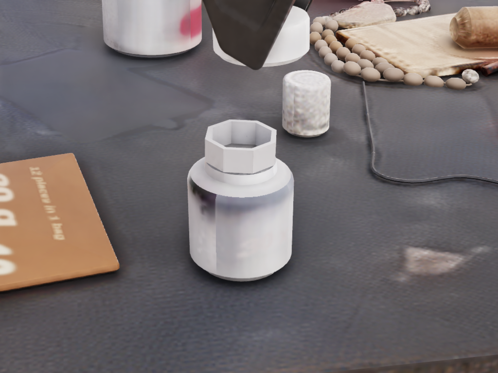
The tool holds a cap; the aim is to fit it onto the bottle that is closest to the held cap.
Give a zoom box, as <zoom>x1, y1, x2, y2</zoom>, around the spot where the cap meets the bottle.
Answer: <zoom>130, 0, 340, 210</zoom>
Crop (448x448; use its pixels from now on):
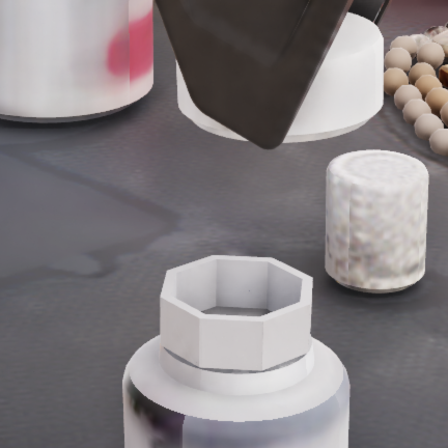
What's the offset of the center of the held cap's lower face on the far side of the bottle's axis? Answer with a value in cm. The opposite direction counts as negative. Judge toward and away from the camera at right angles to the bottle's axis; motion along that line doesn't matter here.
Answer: 0.32
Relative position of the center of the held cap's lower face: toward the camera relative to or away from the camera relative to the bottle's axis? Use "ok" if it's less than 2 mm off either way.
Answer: away
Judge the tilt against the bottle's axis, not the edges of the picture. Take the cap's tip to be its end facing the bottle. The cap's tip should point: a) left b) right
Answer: a
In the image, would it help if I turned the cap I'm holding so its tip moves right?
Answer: No
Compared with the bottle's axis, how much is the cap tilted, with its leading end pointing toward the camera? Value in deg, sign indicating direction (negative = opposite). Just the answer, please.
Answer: 1
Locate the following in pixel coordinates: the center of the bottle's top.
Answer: (237, 286)
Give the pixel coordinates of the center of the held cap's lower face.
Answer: (280, 111)
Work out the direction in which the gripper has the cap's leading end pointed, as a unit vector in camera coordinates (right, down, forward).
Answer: [0.02, 0.88, 0.47]
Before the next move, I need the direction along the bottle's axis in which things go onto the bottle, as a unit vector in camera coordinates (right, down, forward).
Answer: [-0.02, 0.88, 0.48]
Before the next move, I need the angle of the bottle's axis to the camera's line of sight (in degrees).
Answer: 65°
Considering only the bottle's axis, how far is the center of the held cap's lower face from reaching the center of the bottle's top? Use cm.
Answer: 2.44 cm
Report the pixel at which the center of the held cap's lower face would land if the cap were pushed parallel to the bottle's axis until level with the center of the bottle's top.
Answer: (275, 278)
